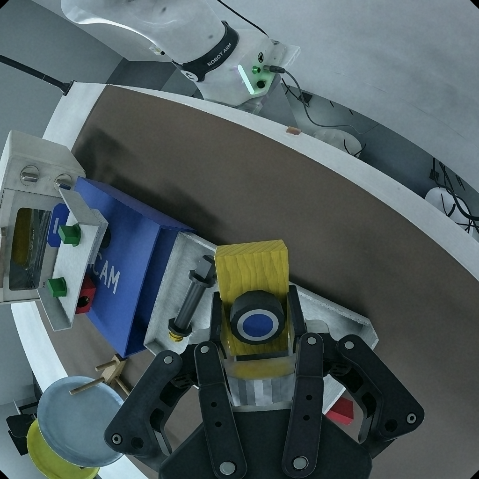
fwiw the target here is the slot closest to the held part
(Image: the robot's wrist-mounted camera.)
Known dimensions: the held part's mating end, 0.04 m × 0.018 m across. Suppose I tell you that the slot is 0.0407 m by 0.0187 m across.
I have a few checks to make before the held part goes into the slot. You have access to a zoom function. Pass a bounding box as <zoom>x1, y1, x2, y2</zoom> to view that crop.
<zoom>150, 200, 330, 380</zoom>
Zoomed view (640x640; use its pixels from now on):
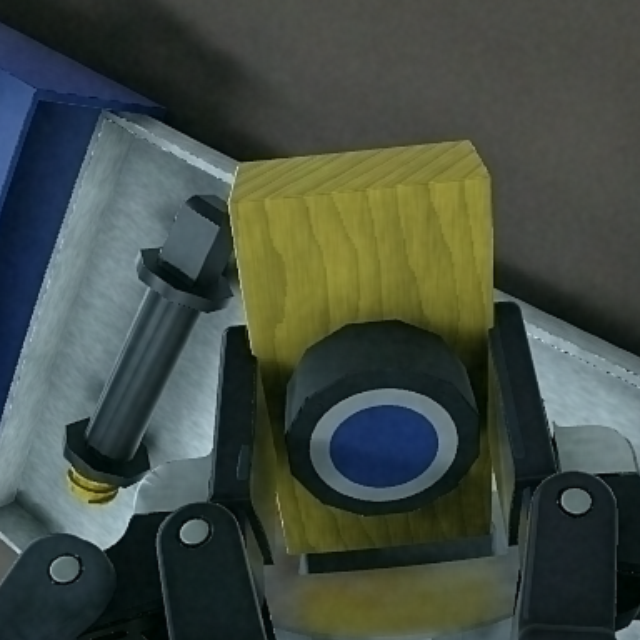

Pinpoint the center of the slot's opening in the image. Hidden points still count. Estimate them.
(401, 548)

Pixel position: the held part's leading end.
(386, 517)

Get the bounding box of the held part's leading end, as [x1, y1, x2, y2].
[287, 477, 491, 556]

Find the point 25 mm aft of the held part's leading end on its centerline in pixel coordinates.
(379, 423)

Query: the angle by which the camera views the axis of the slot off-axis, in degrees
67

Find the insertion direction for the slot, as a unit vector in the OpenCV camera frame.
[0.09, 0.99, -0.10]

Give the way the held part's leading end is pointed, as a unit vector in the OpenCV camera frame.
[0.10, 0.95, 0.31]

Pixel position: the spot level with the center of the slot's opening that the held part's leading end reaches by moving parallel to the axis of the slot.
(389, 545)

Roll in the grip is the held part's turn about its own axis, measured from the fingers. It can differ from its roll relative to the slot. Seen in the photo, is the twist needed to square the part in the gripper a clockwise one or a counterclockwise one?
It's a clockwise twist.

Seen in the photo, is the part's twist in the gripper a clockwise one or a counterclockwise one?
It's a counterclockwise twist.

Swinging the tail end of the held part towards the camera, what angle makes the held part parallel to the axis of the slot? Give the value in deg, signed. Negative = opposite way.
-24

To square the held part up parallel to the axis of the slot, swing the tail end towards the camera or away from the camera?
away

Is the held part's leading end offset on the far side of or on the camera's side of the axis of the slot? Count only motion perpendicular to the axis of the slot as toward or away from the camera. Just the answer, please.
far side

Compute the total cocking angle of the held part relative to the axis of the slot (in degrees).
24
